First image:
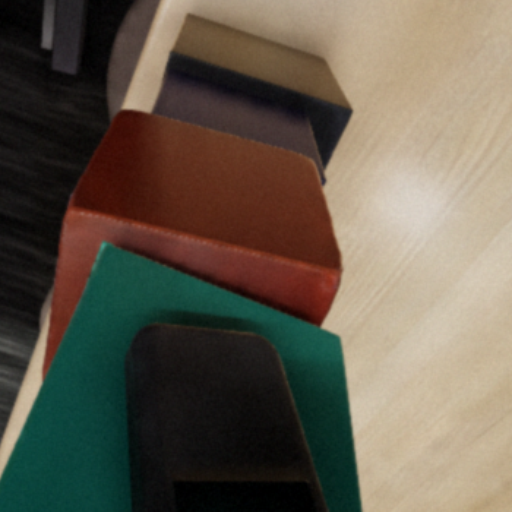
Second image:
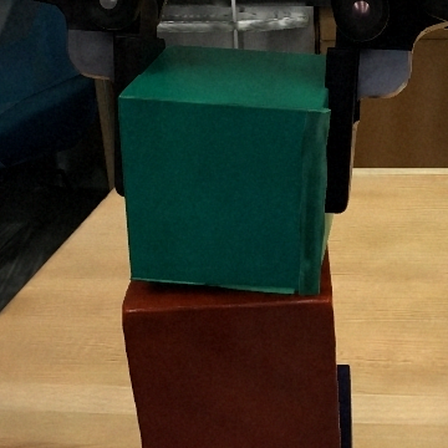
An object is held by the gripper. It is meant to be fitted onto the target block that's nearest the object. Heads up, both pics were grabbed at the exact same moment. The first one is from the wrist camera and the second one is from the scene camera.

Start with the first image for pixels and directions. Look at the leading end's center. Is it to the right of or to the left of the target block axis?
Right
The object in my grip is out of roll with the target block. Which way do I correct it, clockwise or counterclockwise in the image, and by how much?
Counterclockwise, by 8°.
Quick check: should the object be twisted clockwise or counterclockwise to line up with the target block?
counterclockwise
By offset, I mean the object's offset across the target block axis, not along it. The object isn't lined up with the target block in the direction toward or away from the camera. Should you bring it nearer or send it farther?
Nearer
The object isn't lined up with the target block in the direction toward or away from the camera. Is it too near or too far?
Too far
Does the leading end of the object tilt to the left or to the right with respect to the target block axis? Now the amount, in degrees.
4° right
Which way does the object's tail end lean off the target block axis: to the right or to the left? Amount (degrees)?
4° left
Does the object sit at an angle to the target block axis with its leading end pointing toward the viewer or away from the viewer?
Toward
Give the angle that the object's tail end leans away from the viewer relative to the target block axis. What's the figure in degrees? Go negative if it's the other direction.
4
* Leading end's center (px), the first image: (178, 362)
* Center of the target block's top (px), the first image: (177, 342)
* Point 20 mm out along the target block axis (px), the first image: (165, 432)
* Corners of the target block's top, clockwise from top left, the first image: (61, 204), (351, 275), (261, 442), (37, 395)
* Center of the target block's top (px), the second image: (231, 259)
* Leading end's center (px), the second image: (240, 247)
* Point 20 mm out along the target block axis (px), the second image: (224, 185)
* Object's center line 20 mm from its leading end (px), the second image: (239, 174)
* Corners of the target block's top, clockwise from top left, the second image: (146, 226), (326, 217), (333, 299), (116, 310)
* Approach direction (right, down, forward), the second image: [0.04, 0.89, 0.45]
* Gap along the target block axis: 2.8 mm
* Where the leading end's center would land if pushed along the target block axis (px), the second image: (241, 257)
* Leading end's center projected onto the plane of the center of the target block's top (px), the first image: (179, 351)
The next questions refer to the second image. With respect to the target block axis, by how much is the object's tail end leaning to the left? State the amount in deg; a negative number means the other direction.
-4
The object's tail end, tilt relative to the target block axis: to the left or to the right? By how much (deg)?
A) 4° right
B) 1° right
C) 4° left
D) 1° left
A
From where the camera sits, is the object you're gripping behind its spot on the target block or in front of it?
Behind
